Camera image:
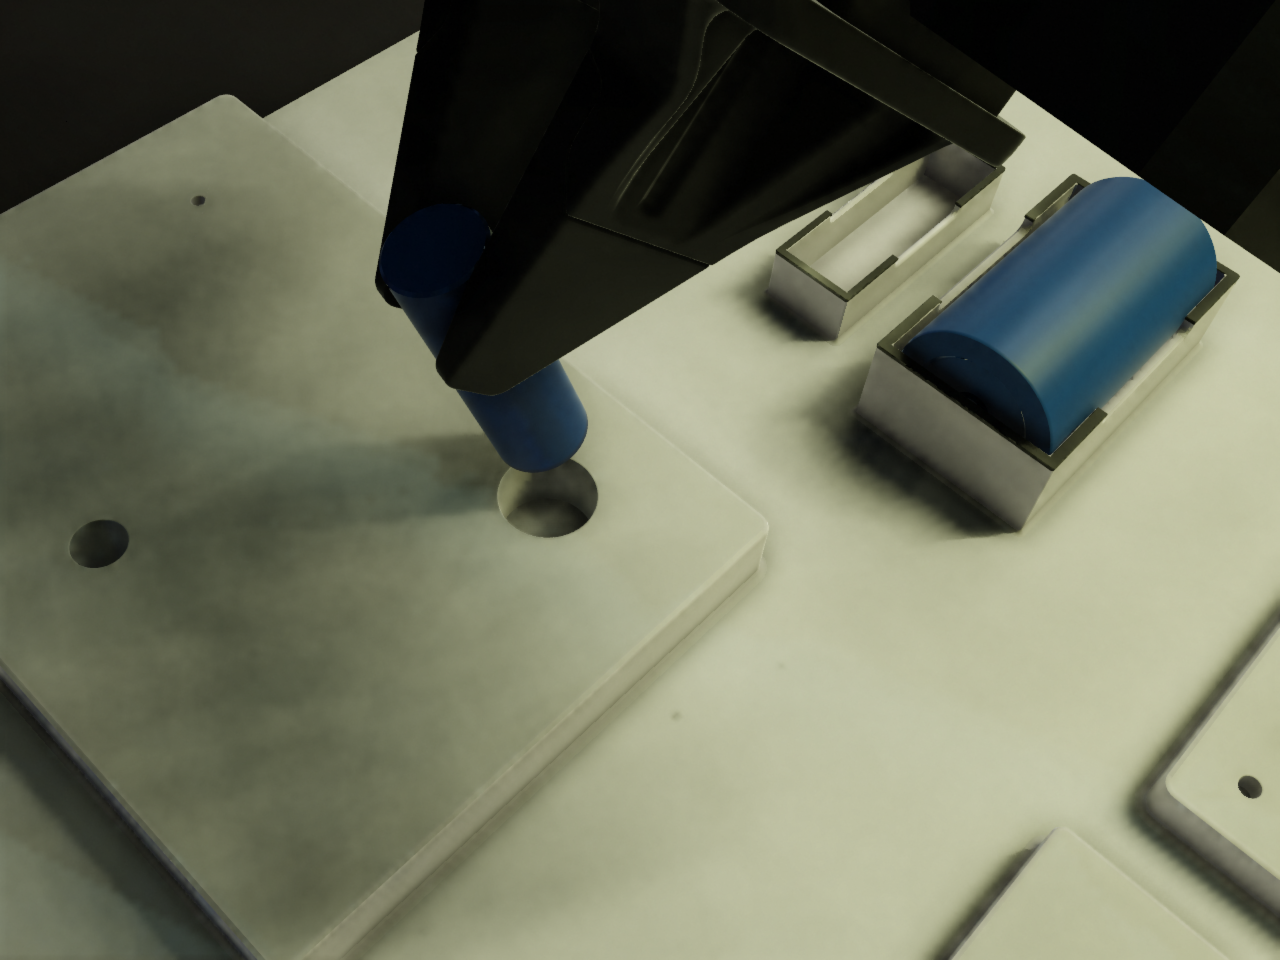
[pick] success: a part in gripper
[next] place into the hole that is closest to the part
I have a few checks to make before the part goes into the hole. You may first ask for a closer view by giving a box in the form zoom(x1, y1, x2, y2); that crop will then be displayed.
zoom(320, 150, 780, 610)
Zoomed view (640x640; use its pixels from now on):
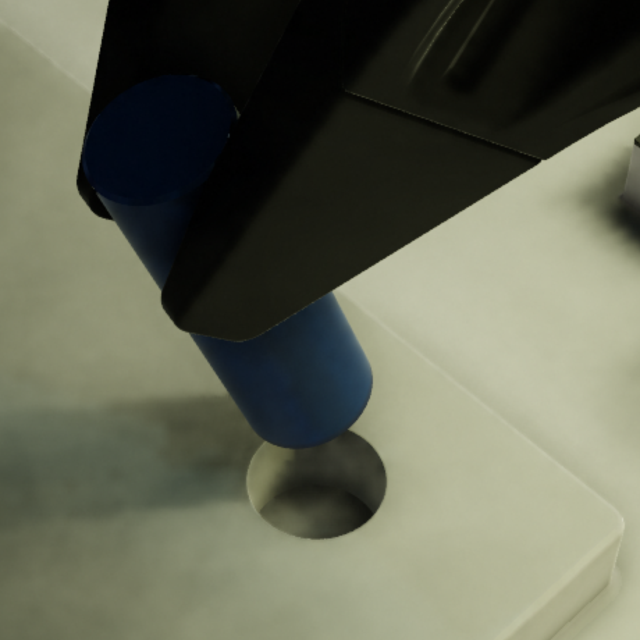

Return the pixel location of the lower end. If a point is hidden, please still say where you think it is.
(309, 392)

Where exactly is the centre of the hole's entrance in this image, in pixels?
(316, 479)

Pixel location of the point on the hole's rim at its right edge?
(386, 480)

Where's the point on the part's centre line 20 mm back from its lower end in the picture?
(254, 299)

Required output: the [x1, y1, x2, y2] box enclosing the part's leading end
[245, 335, 373, 450]

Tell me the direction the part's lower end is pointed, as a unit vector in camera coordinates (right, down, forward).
[0.24, 0.48, 0.84]

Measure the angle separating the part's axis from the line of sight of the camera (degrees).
36

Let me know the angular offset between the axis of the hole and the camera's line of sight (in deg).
34

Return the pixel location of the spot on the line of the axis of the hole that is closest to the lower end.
(317, 434)

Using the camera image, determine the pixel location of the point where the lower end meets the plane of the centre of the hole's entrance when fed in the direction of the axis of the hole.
(308, 438)

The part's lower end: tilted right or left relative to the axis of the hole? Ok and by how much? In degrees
18 degrees right

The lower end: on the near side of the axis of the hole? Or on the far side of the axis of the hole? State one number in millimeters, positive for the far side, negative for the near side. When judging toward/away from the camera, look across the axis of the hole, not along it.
+6.1

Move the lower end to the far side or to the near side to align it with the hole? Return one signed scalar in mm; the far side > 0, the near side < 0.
-6.1

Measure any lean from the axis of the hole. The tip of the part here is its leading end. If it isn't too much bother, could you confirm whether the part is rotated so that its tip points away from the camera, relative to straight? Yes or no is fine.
Yes

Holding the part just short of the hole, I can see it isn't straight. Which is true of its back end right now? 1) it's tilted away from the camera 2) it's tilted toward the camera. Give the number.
2

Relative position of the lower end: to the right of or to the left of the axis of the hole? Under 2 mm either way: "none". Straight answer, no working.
none

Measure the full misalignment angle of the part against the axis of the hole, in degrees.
18
